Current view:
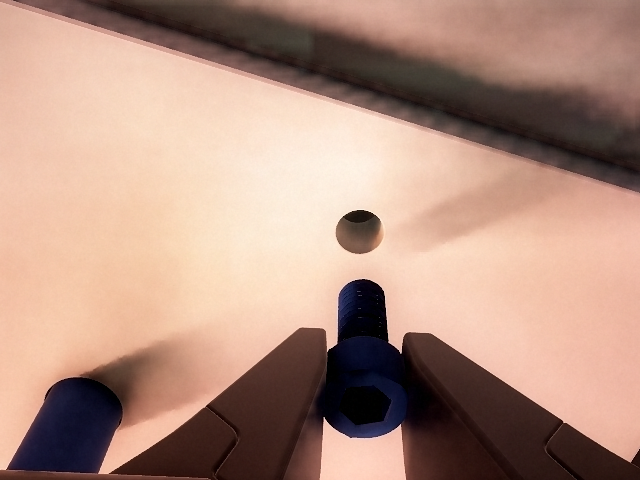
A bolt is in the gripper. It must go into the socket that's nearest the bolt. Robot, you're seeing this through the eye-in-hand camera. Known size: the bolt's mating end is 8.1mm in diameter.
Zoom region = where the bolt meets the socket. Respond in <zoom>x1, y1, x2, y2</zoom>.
<zoom>210, 210, 480, 480</zoom>
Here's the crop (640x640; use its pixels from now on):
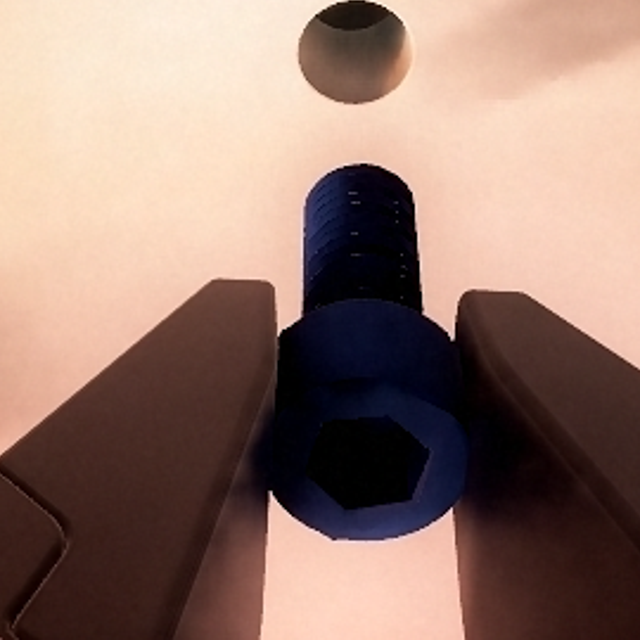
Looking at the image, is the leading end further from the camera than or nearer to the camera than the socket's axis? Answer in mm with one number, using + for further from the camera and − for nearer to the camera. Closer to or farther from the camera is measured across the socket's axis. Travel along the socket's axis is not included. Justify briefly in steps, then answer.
Leading end at (359, 206), socket at (355, 53)
Gap along the axis ≈ 14.6 mm
Pushed straight in, it lands at (354, 113)
Its miss has a component of 60.2 px further from the camera
Scale that way ≈ 11.11 px/mm
Offset = 60.2 / 11.11 = 5.4 mm
So: 5.4
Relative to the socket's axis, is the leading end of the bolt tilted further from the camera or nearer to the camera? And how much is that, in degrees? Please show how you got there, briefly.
Leading end at (359, 206)
20 mm back along its center line: (364, 375)
If it were straight, that would be at (368, 369)
The difference has a component of 5.3 px further from the camera
At about 12.98 px/mm, that's 5.3 / 12.98 = 0.4 mm
Its tail end leans asin(0.4 / 20) = 1° that way, so its leading end points nearer to the camera
So: nearer, 1°
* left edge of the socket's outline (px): (298, 56)
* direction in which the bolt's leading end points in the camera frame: [0.03, -0.46, 0.89]
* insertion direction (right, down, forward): [0.02, -0.44, 0.90]
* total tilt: 1°
